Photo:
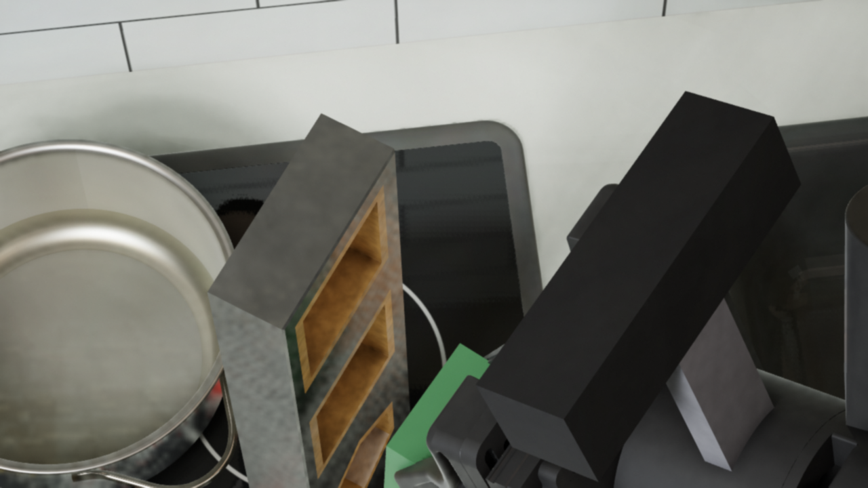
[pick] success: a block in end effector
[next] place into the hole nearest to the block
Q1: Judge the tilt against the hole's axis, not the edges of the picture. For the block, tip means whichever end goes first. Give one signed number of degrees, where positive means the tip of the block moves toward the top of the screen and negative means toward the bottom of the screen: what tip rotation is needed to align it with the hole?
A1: -5
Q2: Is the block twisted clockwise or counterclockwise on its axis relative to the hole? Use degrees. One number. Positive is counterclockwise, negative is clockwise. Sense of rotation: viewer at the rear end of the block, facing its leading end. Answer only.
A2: -1
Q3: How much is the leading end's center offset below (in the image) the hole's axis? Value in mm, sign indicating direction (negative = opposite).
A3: -0.5
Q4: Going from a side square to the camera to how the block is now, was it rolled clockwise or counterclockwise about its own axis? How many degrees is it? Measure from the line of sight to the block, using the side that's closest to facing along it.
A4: Clockwise, 19°
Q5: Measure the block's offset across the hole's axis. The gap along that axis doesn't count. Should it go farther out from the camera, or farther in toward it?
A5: Farther out from the camera, 3.4 mm.
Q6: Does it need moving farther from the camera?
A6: Yes.
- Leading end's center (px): (421, 417)
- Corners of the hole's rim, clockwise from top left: (384, 304), (388, 356), (323, 464), (316, 416)
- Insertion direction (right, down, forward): [-0.88, -0.43, 0.22]
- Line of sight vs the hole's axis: 77°
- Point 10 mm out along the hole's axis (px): (383, 400)
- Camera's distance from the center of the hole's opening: 81.2 cm
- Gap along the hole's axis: 22.9 mm
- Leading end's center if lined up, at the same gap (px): (422, 420)
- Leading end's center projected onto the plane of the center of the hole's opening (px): (352, 382)
